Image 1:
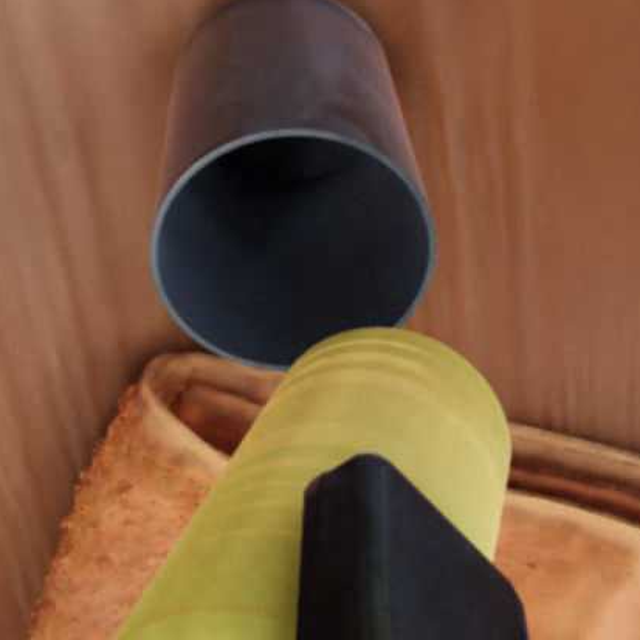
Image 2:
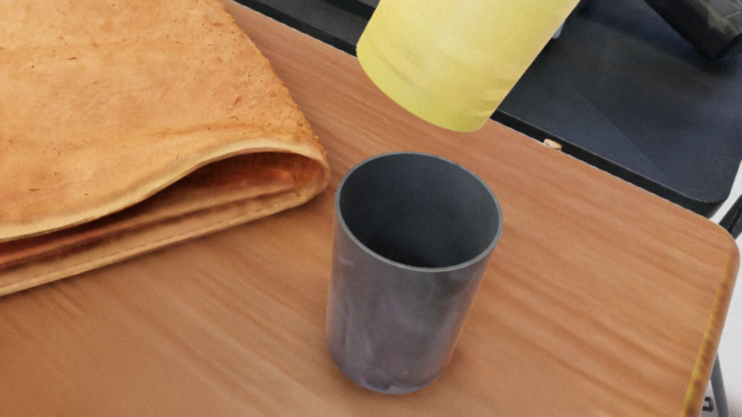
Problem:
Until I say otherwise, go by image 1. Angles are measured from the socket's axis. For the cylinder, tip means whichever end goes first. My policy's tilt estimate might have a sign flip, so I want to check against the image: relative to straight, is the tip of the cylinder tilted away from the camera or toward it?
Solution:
The tip is tilted away from the camera.

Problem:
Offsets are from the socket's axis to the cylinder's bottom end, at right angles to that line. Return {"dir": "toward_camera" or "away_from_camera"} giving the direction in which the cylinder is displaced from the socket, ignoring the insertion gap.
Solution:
{"dir": "away_from_camera"}

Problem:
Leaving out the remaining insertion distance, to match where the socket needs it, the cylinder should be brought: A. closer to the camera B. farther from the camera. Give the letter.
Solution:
A

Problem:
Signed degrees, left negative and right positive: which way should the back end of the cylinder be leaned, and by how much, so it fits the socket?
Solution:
+16°

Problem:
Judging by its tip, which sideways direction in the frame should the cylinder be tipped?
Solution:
Left

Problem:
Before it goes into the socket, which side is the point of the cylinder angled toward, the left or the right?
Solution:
It's angled toward the right.

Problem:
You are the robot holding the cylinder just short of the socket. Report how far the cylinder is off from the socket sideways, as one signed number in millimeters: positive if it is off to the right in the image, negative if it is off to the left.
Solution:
+10 mm

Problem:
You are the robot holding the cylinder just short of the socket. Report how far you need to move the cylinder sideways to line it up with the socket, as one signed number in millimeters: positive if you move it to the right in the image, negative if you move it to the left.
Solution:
-10 mm
